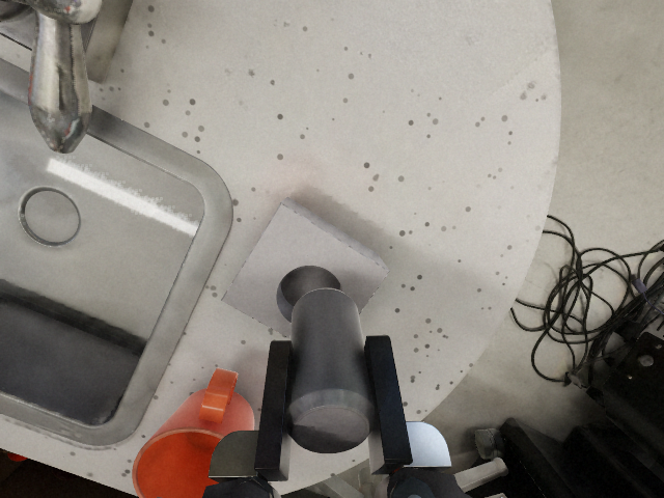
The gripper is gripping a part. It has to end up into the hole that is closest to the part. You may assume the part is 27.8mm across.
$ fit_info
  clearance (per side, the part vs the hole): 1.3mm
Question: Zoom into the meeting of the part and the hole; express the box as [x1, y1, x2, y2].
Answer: [220, 190, 460, 430]
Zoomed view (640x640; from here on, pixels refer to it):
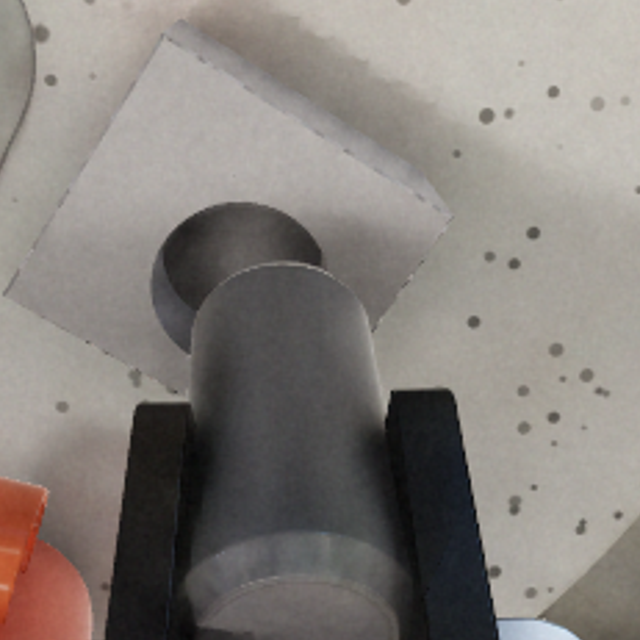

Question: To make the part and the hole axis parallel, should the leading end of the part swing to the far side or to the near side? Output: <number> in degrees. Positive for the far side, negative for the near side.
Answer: 16

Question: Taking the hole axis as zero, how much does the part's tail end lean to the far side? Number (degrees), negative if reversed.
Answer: 16

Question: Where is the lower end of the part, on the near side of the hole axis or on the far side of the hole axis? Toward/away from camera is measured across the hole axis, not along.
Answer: far side

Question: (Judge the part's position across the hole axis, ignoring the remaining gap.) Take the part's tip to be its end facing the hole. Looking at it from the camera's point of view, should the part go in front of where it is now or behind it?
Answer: front

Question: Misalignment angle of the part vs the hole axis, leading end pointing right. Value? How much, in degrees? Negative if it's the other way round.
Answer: -1

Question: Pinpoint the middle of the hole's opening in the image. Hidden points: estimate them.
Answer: (240, 287)

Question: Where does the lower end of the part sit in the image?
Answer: (280, 320)

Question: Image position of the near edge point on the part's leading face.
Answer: (281, 256)

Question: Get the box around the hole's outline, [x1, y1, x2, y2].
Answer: [150, 201, 329, 369]

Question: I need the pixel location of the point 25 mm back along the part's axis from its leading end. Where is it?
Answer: (286, 438)

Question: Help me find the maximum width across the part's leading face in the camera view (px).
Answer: 154 px

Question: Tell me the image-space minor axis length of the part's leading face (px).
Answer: 121 px

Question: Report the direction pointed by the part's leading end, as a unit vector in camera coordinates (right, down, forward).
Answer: [-0.05, -0.48, 0.88]

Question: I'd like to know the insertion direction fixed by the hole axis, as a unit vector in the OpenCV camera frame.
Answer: [-0.04, -0.23, 0.97]

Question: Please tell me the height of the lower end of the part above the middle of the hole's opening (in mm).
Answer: 10 mm

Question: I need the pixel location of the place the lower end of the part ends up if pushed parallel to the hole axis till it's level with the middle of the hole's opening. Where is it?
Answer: (278, 296)

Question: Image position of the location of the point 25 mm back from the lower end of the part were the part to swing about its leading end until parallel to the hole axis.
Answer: (284, 396)

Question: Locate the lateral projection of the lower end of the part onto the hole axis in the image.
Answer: (238, 311)

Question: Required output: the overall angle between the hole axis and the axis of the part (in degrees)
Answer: 16°
